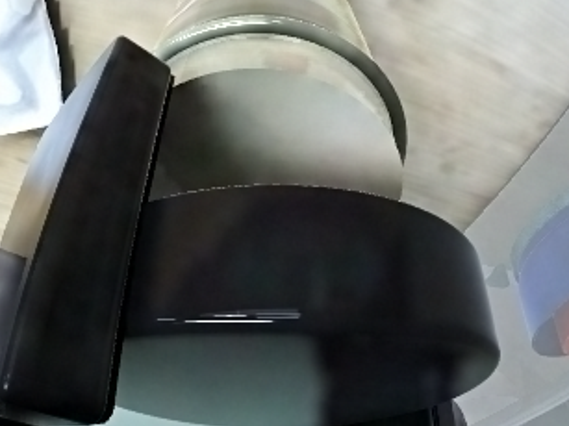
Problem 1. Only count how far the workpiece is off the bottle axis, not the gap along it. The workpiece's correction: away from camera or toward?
Away from the camera.
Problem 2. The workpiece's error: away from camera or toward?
Toward the camera.
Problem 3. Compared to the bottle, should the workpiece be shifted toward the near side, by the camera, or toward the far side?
Toward the far side, 1 mm.
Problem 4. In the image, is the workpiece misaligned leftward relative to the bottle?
No
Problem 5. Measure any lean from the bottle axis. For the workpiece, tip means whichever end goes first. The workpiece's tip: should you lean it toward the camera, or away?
away
